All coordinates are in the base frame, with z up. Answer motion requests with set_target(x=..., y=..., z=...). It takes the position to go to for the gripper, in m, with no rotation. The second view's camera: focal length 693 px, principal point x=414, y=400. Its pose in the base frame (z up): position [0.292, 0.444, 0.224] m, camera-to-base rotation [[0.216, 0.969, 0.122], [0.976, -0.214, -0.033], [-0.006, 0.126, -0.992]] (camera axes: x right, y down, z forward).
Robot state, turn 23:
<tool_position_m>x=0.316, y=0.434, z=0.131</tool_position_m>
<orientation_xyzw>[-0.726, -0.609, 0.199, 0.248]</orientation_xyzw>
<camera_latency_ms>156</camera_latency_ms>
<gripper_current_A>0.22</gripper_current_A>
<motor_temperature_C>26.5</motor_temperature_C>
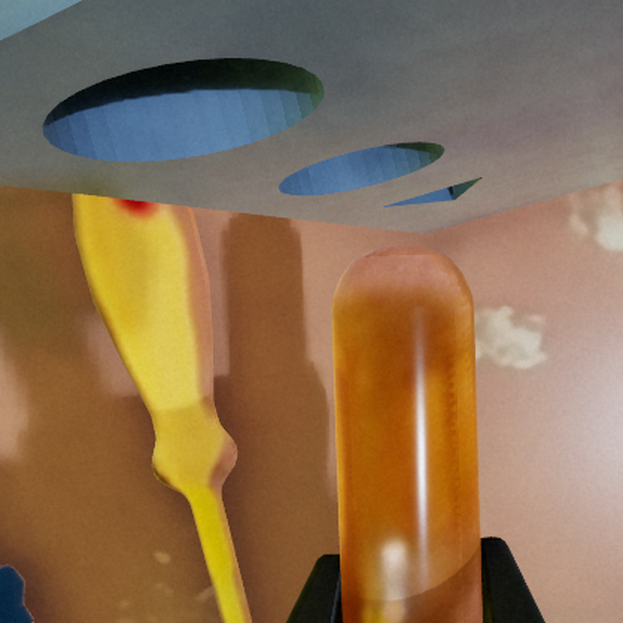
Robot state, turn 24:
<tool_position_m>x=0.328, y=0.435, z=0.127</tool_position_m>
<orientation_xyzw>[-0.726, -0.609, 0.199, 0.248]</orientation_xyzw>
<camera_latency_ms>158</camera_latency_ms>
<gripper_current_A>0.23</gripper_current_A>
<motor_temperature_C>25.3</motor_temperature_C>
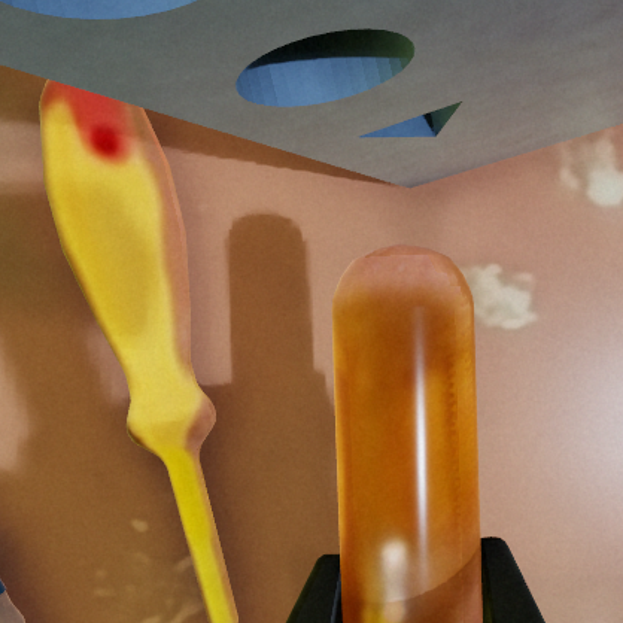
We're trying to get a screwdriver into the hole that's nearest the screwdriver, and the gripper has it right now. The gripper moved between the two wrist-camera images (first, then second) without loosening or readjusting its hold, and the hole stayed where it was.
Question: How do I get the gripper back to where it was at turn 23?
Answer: set_target(x=0.316, y=0.434, z=0.131)
